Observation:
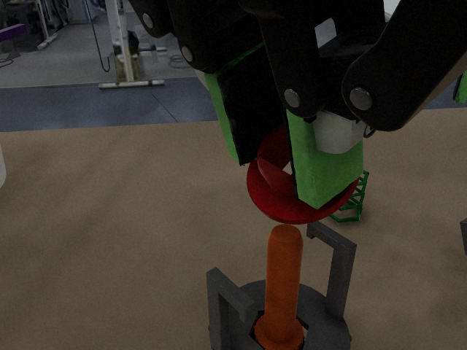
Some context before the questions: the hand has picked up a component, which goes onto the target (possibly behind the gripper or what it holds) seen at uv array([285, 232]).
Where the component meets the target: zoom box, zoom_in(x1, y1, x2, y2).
zoom_in(240, 120, 400, 280)
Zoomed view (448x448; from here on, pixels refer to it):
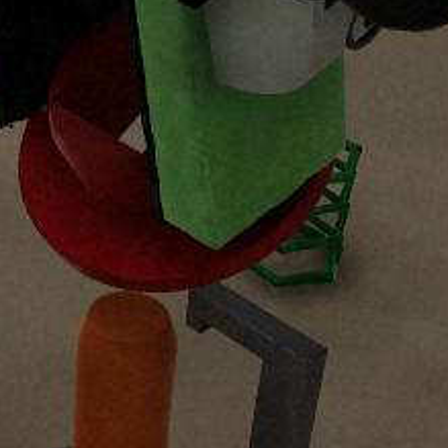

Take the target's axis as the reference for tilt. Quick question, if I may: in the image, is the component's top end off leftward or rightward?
It is off 19.8° leftward.

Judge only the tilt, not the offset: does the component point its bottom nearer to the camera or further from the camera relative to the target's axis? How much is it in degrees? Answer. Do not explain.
further, 27.3°

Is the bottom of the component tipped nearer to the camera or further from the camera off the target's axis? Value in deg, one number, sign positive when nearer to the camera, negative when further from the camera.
-27.3

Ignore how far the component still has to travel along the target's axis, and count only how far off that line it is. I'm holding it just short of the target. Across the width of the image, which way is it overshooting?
To the right.

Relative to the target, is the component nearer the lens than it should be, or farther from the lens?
Farther
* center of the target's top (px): [128, 314]
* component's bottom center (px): [176, 148]
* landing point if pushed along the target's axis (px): [161, 312]
